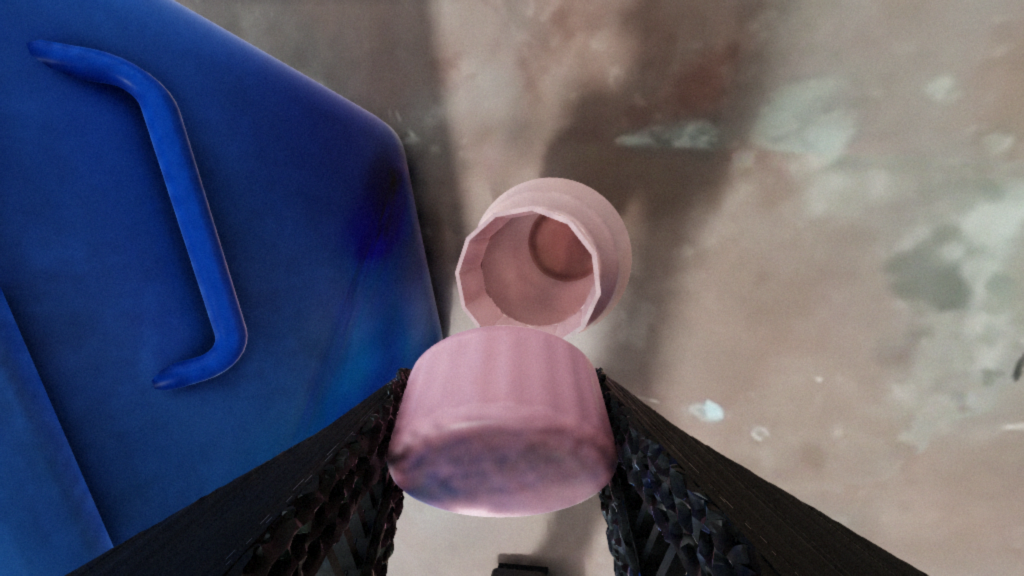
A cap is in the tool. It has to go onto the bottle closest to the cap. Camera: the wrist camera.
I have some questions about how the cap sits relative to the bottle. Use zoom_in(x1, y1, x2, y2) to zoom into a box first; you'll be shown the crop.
zoom_in(170, 0, 710, 540)
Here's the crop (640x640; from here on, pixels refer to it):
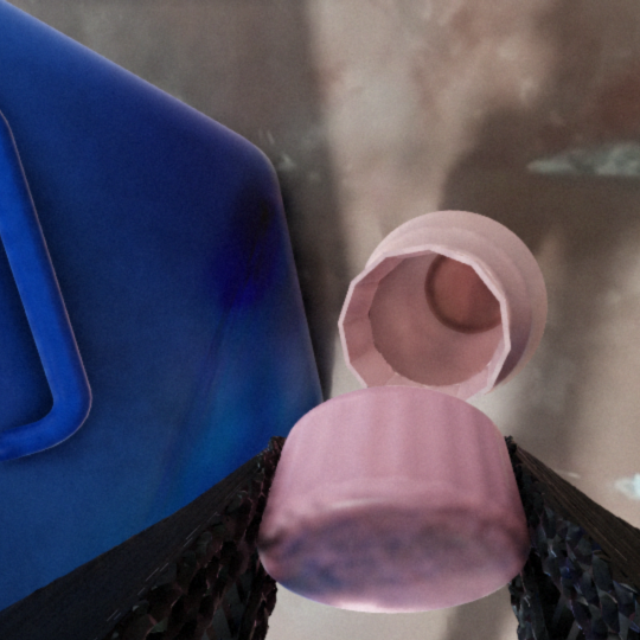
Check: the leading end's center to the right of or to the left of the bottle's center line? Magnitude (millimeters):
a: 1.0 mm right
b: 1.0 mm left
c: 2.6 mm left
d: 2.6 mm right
c
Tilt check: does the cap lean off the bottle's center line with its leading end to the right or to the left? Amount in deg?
Left, 13 degrees
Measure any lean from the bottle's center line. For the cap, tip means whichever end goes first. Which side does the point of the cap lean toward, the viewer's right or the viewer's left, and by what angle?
The viewer's left, 13°
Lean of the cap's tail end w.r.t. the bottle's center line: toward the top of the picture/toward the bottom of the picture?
Down
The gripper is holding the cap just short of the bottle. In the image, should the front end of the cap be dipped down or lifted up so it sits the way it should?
down
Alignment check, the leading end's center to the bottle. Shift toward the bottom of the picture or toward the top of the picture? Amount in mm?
Up, 28.0 mm
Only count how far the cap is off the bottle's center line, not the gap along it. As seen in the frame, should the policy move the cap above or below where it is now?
Above
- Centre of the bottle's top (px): (420, 335)
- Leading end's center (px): (395, 457)
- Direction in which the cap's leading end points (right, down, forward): [-0.01, -0.61, 0.79]
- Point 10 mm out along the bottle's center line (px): (411, 342)
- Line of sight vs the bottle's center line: 16 degrees
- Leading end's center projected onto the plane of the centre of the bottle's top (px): (410, 430)
